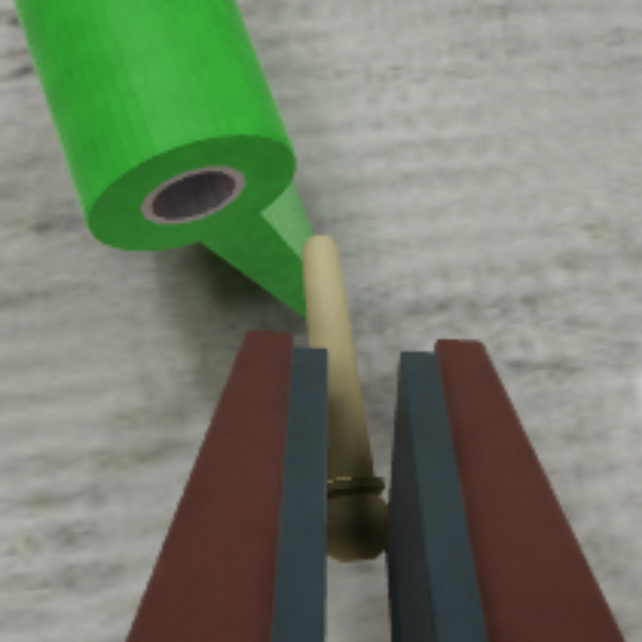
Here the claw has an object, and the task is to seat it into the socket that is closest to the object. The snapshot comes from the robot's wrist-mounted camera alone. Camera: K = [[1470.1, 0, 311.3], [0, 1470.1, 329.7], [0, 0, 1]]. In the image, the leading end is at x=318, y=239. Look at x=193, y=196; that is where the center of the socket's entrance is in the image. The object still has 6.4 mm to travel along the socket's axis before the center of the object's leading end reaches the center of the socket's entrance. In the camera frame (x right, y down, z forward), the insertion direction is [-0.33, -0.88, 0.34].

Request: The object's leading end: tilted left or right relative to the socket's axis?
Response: Right
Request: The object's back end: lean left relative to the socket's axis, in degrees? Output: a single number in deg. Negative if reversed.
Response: 13
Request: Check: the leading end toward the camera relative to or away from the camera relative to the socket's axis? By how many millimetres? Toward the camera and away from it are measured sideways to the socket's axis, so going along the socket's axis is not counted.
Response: Away, 4.5 mm
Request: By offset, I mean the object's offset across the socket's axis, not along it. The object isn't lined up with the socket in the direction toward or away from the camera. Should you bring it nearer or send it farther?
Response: Nearer
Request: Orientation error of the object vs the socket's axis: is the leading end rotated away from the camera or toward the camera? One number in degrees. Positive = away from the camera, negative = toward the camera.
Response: -6
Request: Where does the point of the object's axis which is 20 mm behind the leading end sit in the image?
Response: x=344, y=450
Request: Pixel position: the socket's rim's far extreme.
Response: x=201, y=213
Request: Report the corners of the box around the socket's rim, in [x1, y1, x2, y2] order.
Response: [151, 172, 235, 219]
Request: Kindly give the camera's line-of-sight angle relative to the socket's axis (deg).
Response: 64°
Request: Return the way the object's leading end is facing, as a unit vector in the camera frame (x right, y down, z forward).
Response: [-0.12, -0.97, 0.23]
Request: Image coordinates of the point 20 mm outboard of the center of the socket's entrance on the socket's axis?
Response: x=263, y=390
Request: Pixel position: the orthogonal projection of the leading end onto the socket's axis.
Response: x=215, y=256
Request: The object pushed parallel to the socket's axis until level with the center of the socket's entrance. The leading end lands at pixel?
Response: x=295, y=180
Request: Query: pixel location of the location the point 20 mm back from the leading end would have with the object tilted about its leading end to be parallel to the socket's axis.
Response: x=393, y=432
